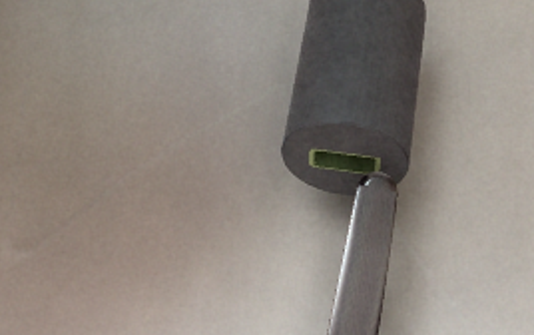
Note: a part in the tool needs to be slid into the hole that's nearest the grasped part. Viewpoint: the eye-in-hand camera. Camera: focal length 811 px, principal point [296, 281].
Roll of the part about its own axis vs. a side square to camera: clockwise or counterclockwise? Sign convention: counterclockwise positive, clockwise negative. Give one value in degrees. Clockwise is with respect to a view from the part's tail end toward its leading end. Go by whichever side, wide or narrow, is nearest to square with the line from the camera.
-3

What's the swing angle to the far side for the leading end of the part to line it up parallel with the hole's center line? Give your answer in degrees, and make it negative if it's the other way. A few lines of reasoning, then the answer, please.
Leading end at [380, 171]
30 mm back along its center line: [360, 295]
If it were straight, that would be at [365, 288]
The difference has a component of 8.7 px to the far side
At about 1.87 px/mm, that's 8.7 / 1.87 = 4.7 mm
Its tail end leans asin(4.7 / 30) = 9° that way, so its leading end points to the near side
So: 9
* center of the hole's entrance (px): [344, 162]
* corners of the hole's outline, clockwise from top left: [313, 149], [377, 158], [374, 174], [312, 165]
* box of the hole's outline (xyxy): [312, 149, 377, 174]
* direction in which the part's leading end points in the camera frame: [0.17, -0.95, 0.26]
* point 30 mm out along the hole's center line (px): [327, 277]
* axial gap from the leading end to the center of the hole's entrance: 1.3 mm
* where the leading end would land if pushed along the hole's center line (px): [380, 167]
